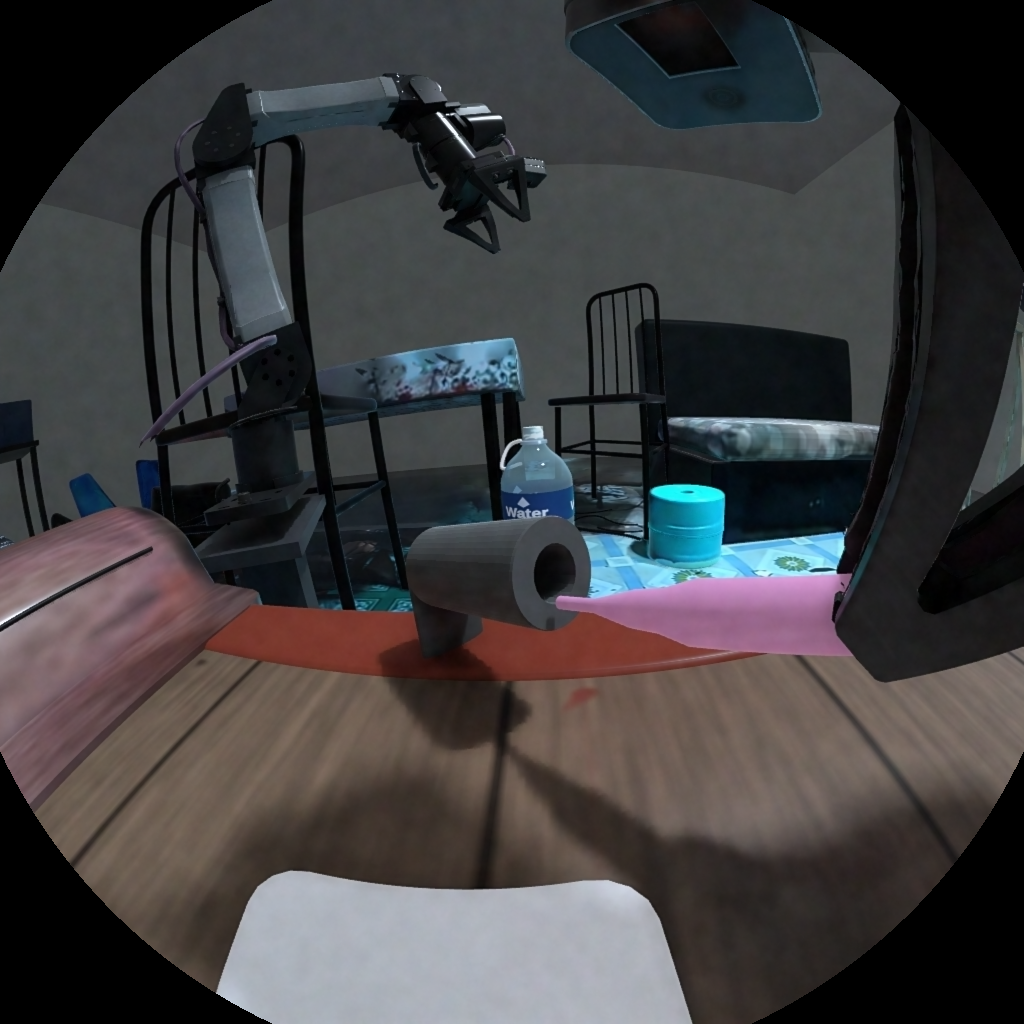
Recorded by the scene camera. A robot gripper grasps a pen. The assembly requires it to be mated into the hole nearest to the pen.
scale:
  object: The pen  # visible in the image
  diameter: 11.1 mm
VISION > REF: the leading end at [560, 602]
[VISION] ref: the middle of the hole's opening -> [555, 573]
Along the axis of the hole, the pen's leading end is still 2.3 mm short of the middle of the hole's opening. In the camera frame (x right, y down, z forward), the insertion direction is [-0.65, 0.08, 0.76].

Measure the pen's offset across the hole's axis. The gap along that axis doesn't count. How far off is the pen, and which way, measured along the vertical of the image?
6.0 mm toward the bottom
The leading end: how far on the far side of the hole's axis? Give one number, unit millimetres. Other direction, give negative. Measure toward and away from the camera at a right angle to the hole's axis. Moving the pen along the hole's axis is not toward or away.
-0.4
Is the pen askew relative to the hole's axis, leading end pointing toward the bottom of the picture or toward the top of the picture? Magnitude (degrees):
1° down
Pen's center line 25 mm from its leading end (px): [668, 610]
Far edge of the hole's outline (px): [575, 575]
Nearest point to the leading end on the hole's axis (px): [563, 574]
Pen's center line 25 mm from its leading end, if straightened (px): [669, 612]
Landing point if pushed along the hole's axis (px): [552, 601]
